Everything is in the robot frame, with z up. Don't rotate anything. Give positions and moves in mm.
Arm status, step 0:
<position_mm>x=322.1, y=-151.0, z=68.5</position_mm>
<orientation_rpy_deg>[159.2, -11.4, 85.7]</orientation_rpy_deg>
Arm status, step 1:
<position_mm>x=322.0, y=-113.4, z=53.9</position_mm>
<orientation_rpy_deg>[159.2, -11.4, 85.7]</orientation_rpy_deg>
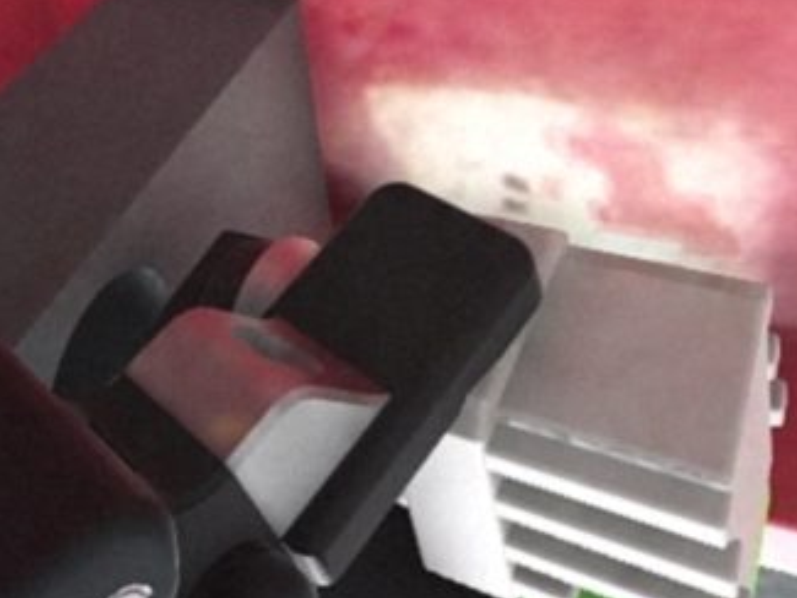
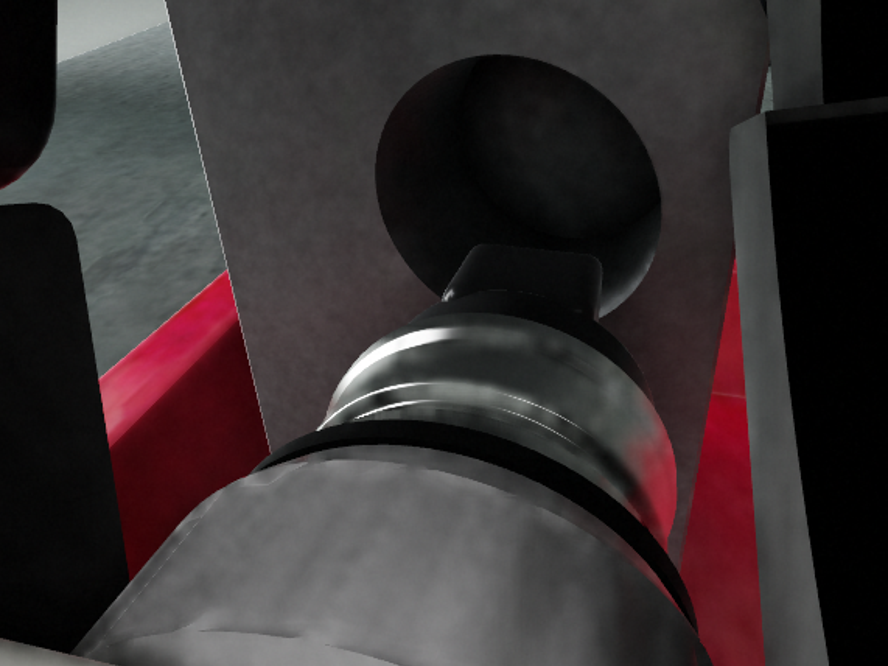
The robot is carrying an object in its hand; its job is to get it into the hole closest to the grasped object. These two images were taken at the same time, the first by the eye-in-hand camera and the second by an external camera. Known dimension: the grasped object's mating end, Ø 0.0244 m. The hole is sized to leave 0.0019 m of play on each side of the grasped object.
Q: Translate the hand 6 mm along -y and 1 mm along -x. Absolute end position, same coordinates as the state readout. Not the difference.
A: x=321.0, y=-119.4, z=53.9
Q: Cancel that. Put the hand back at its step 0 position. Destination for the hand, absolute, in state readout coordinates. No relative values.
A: x=322.1, y=-151.0, z=68.5
